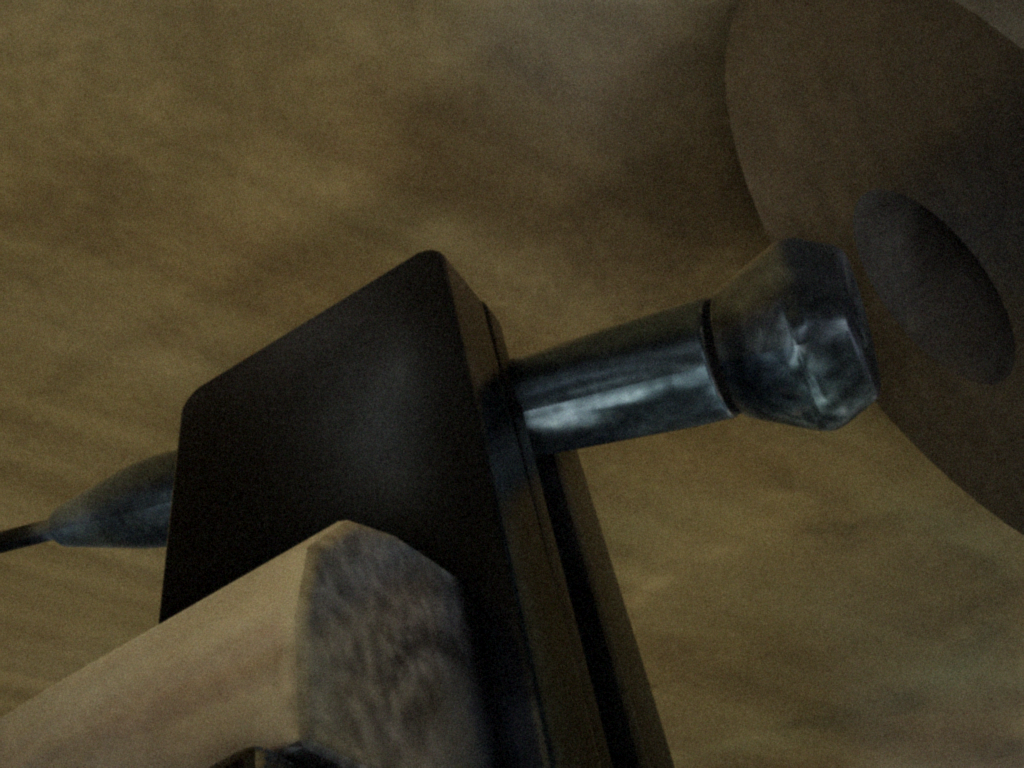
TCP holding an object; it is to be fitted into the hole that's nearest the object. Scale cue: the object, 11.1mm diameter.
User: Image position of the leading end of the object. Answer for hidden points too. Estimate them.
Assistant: [864, 320]

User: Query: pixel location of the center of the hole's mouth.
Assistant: [927, 288]

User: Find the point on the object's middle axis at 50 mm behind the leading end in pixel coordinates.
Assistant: [200, 490]

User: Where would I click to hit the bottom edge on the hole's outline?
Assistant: [997, 383]

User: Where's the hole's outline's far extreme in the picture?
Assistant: [889, 312]

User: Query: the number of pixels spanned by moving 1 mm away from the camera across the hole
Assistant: 8.0

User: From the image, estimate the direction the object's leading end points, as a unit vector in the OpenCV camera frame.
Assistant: [0.87, -0.24, -0.43]

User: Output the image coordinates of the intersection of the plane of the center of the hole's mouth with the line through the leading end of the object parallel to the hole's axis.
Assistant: [927, 279]

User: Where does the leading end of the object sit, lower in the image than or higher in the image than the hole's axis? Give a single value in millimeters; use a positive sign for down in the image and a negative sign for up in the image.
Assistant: -0.4

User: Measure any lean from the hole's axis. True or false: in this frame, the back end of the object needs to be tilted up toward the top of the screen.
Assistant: False

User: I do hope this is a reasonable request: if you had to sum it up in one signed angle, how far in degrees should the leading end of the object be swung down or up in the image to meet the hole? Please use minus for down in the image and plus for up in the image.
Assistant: +19°

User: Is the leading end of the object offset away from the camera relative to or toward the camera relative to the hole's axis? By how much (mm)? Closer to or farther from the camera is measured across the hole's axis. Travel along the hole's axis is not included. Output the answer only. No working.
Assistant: toward, 0.6 mm

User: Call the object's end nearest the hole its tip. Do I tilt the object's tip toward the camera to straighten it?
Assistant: No.

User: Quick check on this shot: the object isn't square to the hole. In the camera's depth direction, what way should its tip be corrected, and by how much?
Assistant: Away from the camera, 25°
